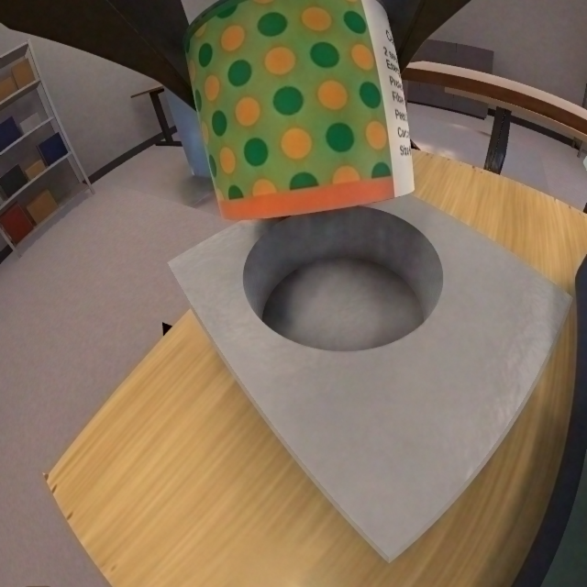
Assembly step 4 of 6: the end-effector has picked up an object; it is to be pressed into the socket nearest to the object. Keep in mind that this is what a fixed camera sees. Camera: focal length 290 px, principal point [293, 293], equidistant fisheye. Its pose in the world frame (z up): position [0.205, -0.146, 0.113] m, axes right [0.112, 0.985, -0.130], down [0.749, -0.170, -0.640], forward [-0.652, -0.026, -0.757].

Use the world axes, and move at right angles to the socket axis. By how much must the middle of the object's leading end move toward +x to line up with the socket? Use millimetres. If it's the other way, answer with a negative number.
15
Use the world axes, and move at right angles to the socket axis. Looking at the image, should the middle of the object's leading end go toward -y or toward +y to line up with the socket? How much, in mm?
+y, 4 mm
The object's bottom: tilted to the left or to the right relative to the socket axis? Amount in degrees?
Right, 4.5 degrees
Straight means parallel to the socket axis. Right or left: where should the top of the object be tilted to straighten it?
right
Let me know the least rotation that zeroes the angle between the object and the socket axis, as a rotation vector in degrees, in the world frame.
[0, 25, 0]
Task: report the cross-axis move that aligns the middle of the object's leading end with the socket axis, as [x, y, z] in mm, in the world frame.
[14.8, 4.4, 0.0]
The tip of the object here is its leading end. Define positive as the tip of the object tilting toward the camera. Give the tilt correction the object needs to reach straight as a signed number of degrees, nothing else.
-24.6
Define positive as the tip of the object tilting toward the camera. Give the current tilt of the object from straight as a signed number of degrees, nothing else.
24.6
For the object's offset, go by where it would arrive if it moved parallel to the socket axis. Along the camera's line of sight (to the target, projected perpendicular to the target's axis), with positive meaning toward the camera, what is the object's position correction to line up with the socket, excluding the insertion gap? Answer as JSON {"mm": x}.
{"mm": 14}
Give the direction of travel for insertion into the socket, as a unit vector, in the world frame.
[0.00, 0.00, -1.00]
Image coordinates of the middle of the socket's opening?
[342, 260]
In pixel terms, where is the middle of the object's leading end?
[317, 197]
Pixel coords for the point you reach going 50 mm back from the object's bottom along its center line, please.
[289, 49]
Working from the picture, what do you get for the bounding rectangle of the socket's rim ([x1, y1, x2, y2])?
[242, 205, 442, 351]
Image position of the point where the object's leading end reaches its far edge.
[321, 188]
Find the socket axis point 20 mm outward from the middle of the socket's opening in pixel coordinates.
[341, 206]
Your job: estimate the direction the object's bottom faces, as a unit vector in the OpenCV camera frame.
[0.17, 0.90, 0.41]
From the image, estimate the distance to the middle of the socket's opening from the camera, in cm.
9.1 cm
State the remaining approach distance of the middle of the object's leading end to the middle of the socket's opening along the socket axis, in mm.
15 mm
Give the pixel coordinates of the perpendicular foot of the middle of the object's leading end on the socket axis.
[342, 221]
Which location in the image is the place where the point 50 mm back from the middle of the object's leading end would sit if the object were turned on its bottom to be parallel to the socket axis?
[297, 33]
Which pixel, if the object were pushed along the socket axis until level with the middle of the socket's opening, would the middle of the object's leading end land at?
[320, 234]
